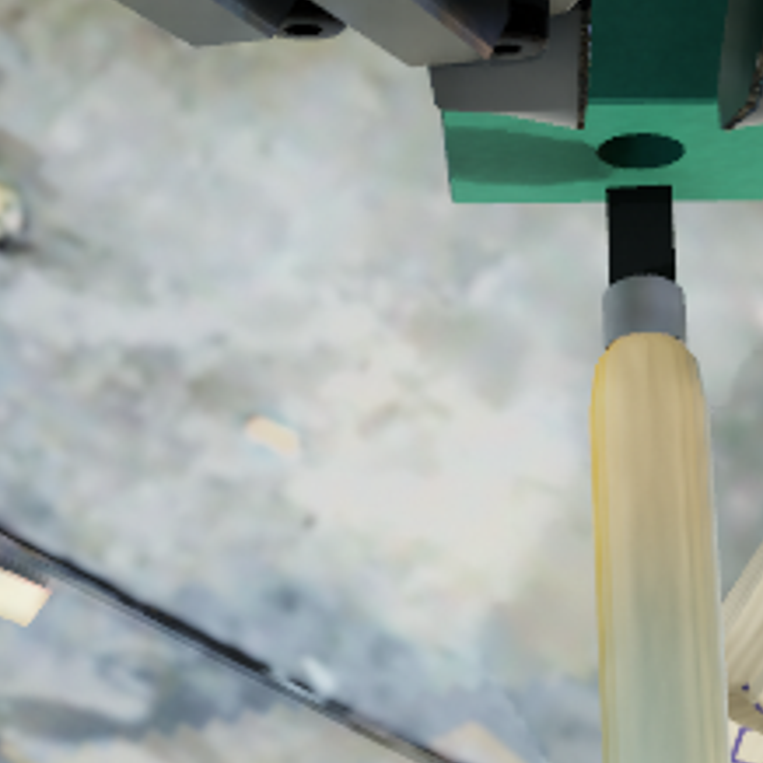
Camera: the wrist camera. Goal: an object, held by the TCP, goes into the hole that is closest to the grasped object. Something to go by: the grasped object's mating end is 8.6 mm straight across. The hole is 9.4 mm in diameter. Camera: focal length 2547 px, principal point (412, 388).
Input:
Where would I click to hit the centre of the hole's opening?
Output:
(640, 151)
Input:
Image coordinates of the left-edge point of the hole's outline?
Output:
(595, 152)
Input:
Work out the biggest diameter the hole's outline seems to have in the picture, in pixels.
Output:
90 px
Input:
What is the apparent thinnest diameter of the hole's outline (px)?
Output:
36 px
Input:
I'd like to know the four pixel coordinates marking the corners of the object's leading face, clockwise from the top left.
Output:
(605, 184), (671, 181), (671, 184), (605, 187)
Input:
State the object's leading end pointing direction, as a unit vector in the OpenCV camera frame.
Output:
[0.00, -0.88, 0.47]
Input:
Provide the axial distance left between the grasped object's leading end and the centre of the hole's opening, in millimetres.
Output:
1.7 mm
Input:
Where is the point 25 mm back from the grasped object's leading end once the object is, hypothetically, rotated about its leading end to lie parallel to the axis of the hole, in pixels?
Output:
(642, 406)
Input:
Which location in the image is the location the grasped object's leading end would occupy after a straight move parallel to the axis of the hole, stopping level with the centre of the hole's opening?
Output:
(638, 169)
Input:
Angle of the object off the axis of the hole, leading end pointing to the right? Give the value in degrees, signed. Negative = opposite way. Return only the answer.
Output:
-2
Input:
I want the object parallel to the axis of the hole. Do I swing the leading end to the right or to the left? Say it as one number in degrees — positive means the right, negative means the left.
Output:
+2
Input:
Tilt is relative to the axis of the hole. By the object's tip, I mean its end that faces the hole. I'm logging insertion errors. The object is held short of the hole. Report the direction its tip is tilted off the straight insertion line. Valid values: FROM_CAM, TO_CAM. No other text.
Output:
FROM_CAM
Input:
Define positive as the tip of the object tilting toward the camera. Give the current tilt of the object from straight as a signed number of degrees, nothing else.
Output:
-9
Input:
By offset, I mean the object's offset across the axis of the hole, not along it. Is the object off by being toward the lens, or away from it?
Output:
Away from the lens, 4.7 mm.
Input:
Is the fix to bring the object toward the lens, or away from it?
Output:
Toward the lens, 4.7 mm.
